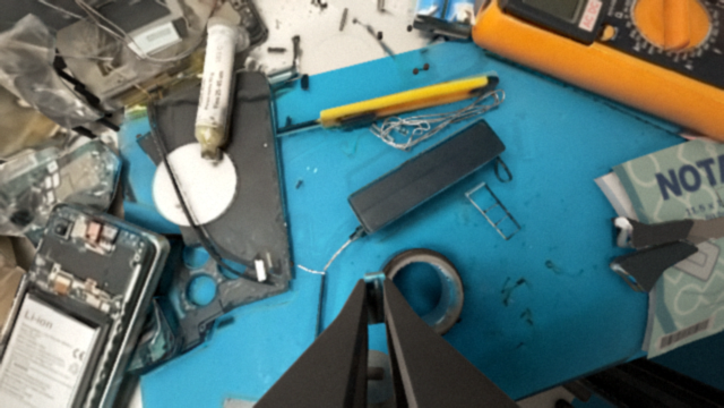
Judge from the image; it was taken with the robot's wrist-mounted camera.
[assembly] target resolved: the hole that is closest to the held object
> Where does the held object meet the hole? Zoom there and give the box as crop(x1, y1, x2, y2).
crop(310, 250, 460, 400)
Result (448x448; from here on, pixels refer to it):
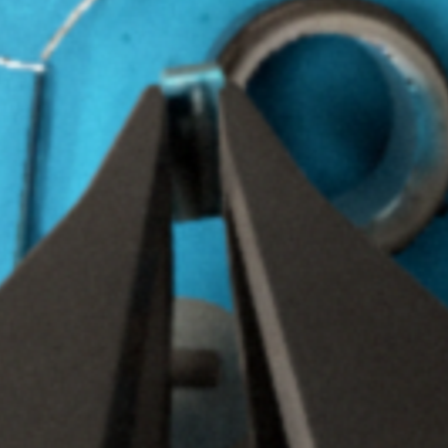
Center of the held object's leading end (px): [198, 212]
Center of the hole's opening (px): [181, 368]
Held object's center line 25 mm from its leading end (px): [192, 92]
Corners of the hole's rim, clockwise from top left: [143, 349], [218, 350], [222, 388], [142, 387]
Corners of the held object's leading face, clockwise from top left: [169, 205], [224, 197], [229, 218], [172, 227]
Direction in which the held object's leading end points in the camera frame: [0.06, 0.91, 0.41]
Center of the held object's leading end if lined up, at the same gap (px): [183, 290]
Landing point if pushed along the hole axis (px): [197, 281]
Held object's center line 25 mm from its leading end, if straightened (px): [201, 72]
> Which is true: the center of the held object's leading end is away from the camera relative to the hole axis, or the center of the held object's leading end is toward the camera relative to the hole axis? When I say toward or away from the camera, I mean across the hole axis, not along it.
Away
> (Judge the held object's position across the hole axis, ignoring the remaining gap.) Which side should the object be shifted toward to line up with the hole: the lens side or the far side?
the lens side
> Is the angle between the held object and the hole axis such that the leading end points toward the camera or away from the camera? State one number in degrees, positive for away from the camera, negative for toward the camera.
12
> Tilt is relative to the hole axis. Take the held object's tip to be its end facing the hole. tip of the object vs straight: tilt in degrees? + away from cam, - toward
+12°
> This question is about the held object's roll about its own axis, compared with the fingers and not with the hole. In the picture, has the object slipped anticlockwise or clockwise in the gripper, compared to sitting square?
anticlockwise
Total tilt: 12 degrees
